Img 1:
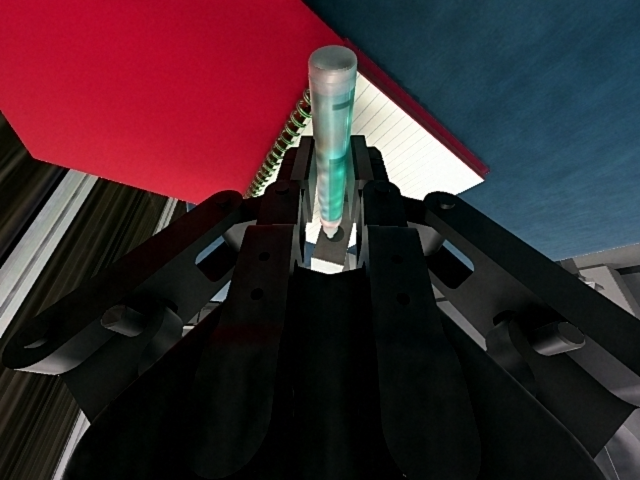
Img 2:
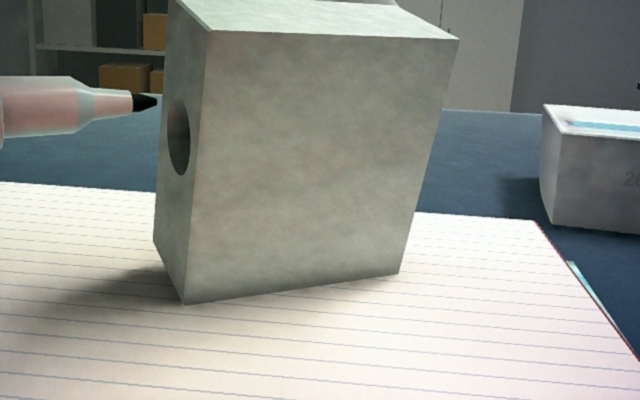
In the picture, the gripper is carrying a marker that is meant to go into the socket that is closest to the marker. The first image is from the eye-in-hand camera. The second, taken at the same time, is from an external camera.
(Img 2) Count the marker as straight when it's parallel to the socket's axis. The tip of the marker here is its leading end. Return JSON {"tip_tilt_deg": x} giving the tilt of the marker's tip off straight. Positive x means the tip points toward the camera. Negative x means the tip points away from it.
{"tip_tilt_deg": -4.0}
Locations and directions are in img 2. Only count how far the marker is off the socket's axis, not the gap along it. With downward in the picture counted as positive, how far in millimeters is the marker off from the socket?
-7.7 mm
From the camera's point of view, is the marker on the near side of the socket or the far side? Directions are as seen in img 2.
The near side.
